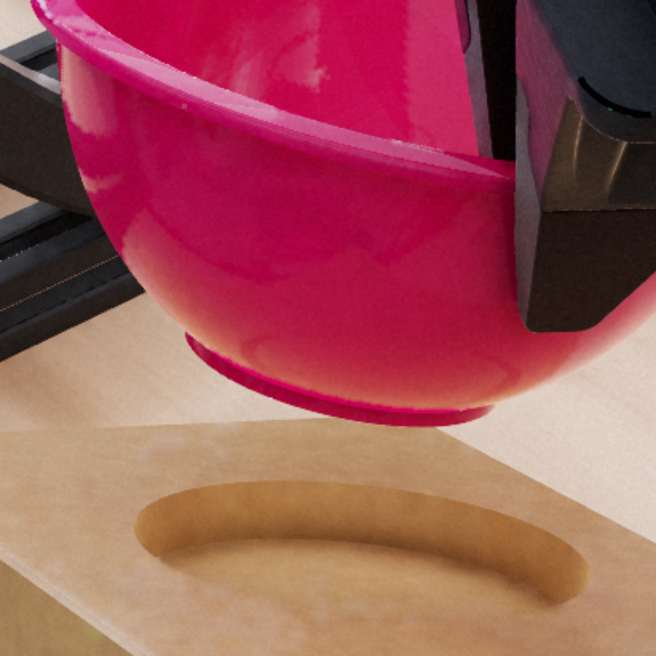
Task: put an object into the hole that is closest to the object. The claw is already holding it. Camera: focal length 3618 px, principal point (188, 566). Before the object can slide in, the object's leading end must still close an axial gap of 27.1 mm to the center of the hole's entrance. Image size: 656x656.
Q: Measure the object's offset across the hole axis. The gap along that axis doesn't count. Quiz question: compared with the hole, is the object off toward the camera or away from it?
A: Away from it
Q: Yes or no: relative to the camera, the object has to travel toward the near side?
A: Yes
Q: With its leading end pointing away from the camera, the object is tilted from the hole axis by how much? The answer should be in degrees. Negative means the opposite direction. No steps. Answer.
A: 6
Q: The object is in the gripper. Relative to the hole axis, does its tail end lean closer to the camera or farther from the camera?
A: Closer
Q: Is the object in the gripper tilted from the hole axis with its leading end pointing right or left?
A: Left
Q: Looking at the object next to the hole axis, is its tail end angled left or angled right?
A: Right
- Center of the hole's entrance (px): (361, 546)
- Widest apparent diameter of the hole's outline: 459 px
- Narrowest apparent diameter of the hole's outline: 131 px
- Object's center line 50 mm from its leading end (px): (413, 57)
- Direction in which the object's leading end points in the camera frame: [-0.20, 0.90, 0.39]
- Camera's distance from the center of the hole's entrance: 56.6 cm
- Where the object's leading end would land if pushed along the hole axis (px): (323, 528)
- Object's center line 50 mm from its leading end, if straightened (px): (376, 45)
